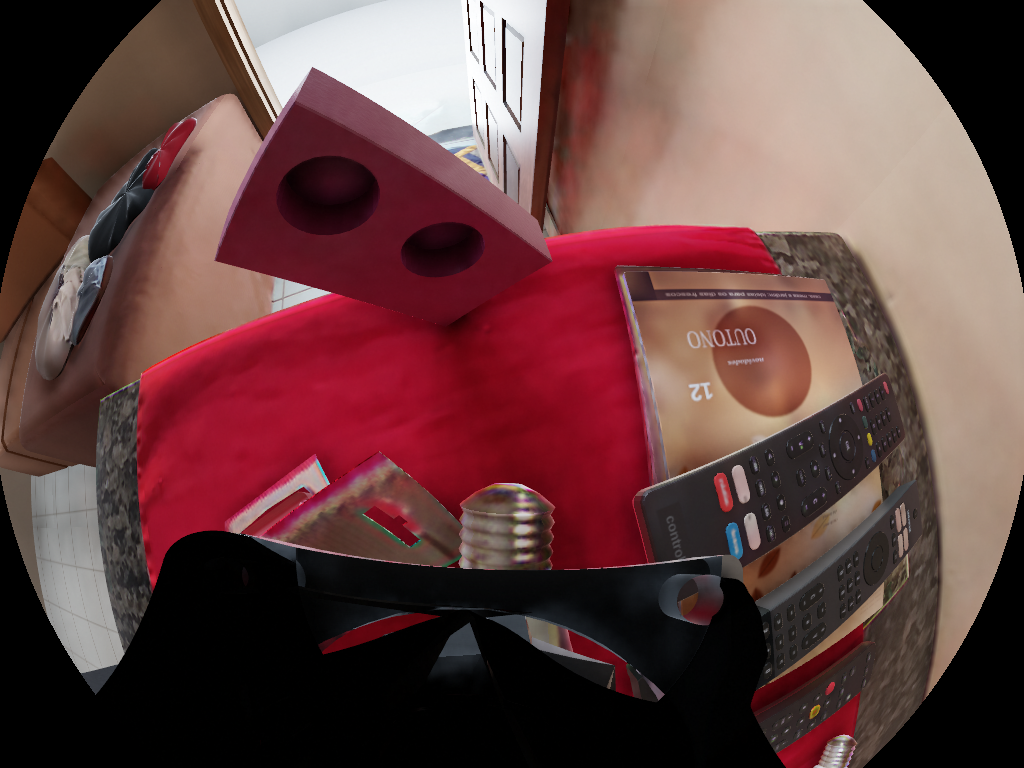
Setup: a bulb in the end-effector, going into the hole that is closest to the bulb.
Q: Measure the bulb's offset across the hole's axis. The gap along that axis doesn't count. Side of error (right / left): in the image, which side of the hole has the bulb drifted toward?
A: Right

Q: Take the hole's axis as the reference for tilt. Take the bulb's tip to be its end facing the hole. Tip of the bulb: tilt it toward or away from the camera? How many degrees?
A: Away, 7°

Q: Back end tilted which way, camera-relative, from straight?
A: Away from the camera.

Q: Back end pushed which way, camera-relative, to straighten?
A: Toward the camera.

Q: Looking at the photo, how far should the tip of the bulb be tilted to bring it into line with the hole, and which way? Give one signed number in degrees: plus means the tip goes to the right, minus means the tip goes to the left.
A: -15°
